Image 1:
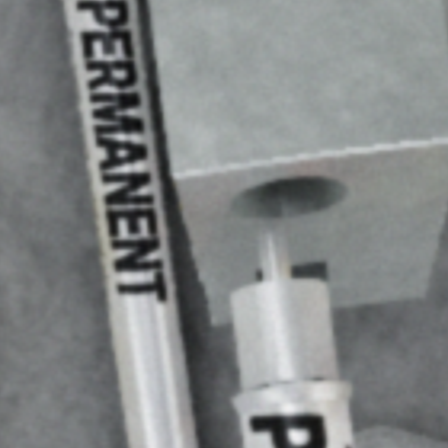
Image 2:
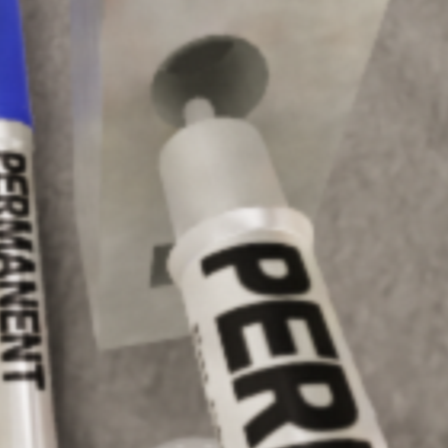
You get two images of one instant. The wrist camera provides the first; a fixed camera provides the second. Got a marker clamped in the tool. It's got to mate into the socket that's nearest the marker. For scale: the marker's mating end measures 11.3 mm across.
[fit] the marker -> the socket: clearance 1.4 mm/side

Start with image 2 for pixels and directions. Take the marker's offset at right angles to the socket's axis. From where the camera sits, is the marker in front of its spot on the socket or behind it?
in front
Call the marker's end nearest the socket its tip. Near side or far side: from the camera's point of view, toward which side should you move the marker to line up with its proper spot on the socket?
Far side
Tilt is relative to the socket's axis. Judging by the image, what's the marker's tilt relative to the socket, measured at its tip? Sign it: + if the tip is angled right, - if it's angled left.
2°
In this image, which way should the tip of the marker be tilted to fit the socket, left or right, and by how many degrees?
Left, 2 degrees
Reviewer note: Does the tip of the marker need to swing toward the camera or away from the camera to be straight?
The tip needs to swing 3° away from the camera.
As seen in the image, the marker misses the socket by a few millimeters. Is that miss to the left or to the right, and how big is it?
To the left, 2.3 mm
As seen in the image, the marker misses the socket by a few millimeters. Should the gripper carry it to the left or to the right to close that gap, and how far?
To the right, 2.3 mm
